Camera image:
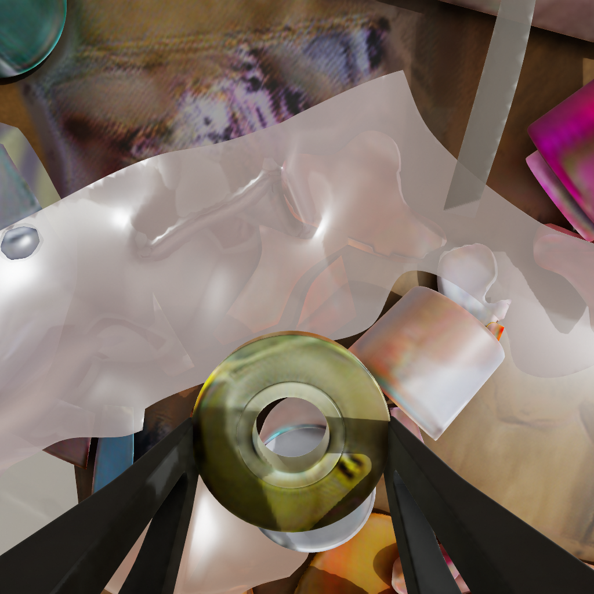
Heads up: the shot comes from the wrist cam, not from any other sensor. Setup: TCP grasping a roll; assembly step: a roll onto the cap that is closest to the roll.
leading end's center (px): (291, 421)
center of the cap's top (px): (309, 489)
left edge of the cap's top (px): (242, 489)
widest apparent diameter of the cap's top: 133 px
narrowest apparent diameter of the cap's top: 127 px
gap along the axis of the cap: 4 mm
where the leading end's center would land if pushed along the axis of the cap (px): (291, 416)
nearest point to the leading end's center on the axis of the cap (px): (310, 496)
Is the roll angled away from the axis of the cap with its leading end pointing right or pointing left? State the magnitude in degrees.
0°
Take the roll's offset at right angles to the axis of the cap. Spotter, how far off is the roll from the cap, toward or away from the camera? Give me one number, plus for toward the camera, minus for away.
+24 mm
